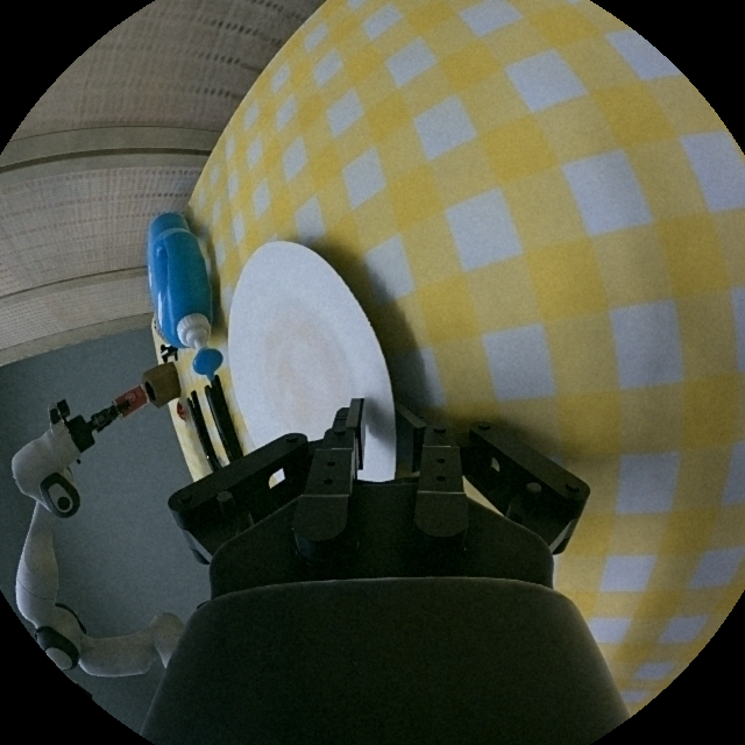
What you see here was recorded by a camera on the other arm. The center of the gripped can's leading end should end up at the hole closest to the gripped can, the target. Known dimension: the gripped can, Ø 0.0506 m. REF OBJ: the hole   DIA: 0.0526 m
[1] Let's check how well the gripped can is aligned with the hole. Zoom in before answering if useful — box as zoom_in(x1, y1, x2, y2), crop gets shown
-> zoom_in(90, 320, 210, 440)
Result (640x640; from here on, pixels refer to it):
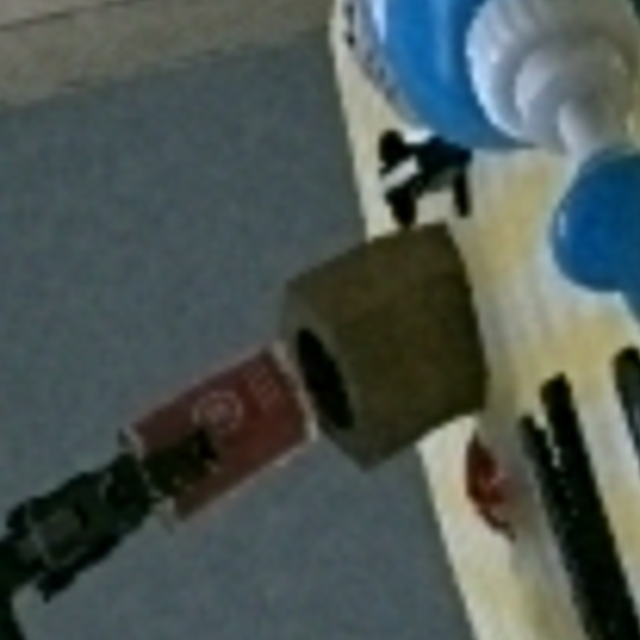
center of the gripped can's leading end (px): (289, 393)
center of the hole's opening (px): (323, 379)
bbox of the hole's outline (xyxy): [295, 326, 353, 431]
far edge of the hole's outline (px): (309, 387)
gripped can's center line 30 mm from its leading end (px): (238, 423)
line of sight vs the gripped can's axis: 73°
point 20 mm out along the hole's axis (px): (289, 399)
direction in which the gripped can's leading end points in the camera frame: [0.39, -0.41, 0.82]
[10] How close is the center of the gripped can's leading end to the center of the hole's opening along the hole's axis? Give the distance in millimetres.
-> Can't tell exactly at this size: roughly 0 to 24 mm. A closer look would help.
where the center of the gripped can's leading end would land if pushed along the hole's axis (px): (313, 379)
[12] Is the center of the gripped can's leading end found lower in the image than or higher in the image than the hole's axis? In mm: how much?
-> Unclear from this view: somewhere between 9.0 mm higher and 3.0 mm lower. A closer look or another angle would help.
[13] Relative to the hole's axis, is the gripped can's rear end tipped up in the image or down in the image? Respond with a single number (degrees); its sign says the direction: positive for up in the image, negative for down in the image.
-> -1
